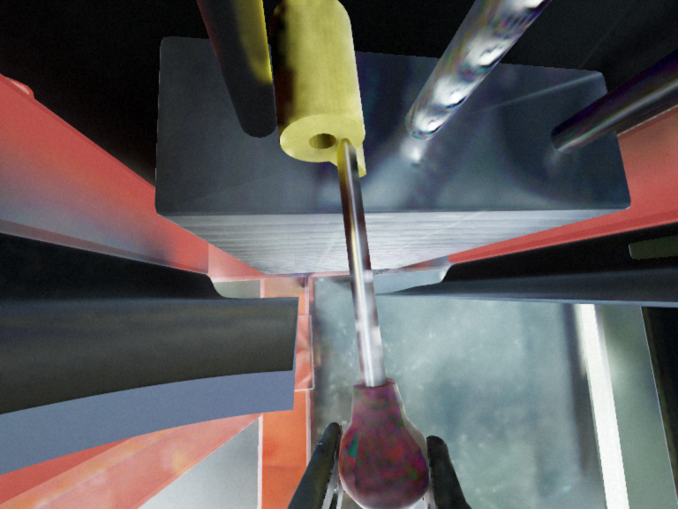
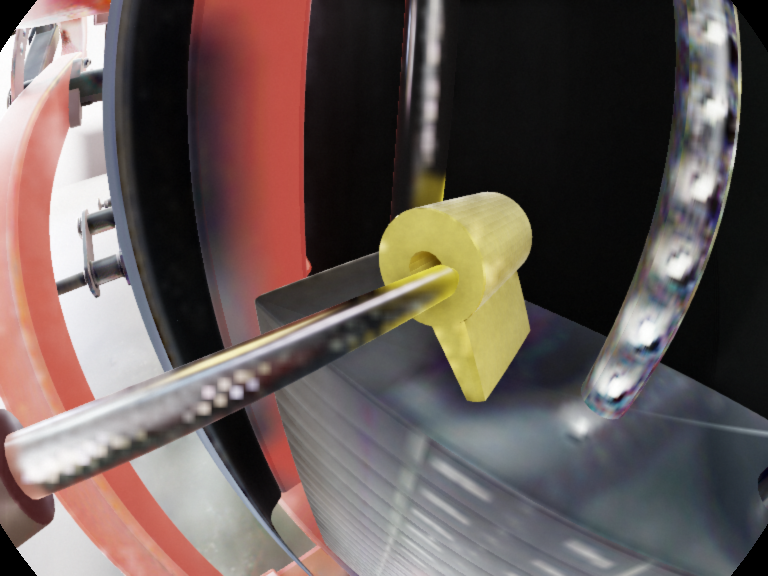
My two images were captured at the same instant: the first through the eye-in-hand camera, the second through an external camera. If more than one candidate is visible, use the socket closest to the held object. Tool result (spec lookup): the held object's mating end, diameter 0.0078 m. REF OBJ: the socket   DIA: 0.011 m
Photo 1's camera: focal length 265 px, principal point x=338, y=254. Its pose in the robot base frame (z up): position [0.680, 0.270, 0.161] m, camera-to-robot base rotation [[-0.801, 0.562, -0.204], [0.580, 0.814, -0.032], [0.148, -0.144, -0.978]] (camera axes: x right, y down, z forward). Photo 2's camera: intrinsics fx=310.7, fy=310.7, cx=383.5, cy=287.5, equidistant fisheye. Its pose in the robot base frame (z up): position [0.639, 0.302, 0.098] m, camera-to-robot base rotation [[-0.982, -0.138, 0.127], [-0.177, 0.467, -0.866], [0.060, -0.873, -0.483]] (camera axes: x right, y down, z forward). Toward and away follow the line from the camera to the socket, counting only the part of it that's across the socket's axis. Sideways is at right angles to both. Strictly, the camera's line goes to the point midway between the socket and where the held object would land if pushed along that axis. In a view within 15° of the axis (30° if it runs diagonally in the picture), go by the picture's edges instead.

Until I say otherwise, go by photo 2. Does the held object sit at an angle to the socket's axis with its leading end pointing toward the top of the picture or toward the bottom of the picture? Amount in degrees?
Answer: 4° down
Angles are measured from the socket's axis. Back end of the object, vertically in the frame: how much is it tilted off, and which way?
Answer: 4°, up
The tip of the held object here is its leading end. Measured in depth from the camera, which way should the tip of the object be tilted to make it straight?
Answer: Toward the camera
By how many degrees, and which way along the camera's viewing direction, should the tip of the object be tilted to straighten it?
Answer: 3° toward the camera
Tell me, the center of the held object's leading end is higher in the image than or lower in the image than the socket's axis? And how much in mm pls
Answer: 4.7 mm lower
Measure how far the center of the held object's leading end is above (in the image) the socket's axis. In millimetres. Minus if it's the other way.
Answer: -4.7
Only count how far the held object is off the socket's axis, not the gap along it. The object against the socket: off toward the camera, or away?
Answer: toward the camera
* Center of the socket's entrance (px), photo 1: x=322, y=141
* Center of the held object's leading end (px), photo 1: x=344, y=141
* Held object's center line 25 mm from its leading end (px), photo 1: x=351, y=199
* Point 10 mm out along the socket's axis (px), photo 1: x=325, y=165
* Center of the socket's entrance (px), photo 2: x=426, y=270
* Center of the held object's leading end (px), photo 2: x=452, y=276
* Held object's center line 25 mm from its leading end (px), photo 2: x=389, y=306
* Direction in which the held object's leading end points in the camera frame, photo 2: [0.64, -0.26, 0.72]
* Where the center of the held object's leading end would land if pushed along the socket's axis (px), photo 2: x=454, y=274
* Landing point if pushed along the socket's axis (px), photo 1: x=344, y=138
